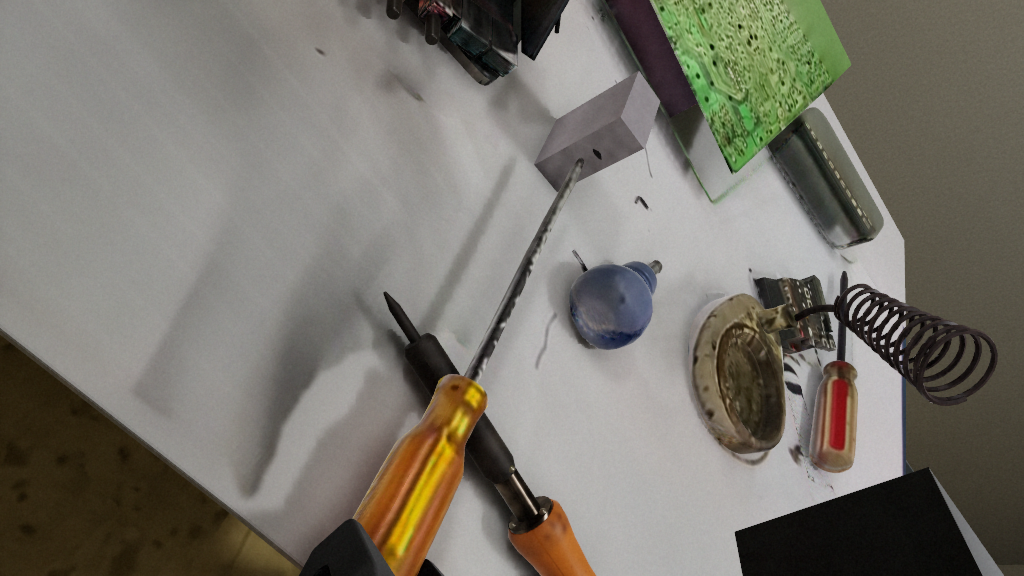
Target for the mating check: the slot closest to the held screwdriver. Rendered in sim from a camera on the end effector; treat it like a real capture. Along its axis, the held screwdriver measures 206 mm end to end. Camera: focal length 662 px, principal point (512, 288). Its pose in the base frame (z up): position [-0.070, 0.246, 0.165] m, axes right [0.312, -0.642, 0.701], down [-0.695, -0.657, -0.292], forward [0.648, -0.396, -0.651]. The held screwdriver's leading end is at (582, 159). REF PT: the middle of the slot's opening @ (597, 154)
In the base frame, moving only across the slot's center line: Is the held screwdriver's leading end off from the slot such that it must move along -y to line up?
yes

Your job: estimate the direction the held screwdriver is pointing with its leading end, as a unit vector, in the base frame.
[1.00, -0.02, 0.06]

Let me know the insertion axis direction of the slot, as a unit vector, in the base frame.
[1.00, 0.00, 0.00]

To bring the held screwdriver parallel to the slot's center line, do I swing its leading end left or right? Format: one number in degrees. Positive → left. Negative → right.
3

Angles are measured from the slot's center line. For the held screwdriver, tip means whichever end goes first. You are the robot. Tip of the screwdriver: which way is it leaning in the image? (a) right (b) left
a

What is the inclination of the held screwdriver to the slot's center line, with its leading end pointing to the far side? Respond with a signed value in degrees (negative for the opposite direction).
-2

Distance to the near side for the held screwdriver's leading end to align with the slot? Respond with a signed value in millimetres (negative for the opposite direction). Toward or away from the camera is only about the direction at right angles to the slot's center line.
1.9

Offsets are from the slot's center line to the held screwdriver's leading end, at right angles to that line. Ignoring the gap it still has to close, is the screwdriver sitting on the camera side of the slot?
No
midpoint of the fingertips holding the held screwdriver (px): (374, 556)
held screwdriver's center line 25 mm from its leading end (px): (564, 194)
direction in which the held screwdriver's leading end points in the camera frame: [0.37, -0.70, 0.61]
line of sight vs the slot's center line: 36 deg
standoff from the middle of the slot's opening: 4.9 mm
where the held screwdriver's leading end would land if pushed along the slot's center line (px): (584, 152)
